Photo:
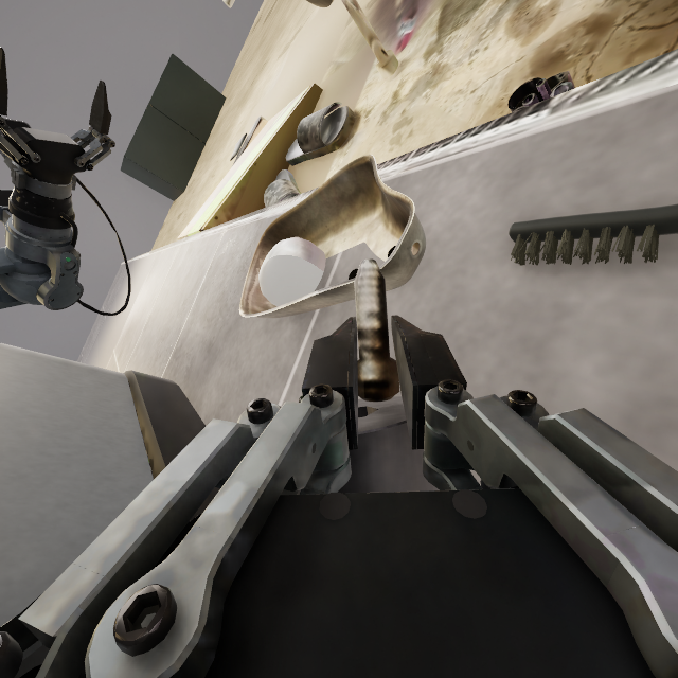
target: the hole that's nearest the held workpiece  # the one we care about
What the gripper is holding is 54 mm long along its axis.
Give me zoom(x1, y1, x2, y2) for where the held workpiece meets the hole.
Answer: zoom(240, 220, 500, 480)
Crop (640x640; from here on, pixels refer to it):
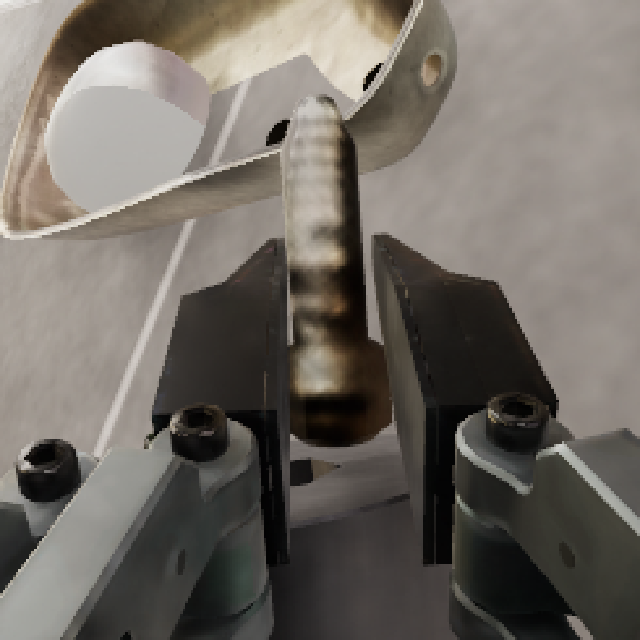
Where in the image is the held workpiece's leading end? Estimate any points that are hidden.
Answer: (337, 440)
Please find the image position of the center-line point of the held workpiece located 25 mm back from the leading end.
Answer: (327, 285)
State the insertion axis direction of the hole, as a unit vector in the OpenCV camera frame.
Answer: [0.16, 0.99, -0.02]
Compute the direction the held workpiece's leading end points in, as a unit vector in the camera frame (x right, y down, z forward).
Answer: [0.07, 0.99, 0.07]
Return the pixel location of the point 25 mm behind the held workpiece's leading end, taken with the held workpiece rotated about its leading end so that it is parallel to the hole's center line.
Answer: (312, 286)
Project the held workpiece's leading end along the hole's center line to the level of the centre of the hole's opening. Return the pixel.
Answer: (341, 466)
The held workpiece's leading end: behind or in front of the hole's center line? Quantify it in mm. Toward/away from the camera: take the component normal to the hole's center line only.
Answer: 1 mm in front
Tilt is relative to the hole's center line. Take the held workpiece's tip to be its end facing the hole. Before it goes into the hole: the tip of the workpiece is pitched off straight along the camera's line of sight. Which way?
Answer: Away from the lens
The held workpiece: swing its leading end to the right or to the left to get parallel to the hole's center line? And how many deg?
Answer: 5° right
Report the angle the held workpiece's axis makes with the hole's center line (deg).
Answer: 7
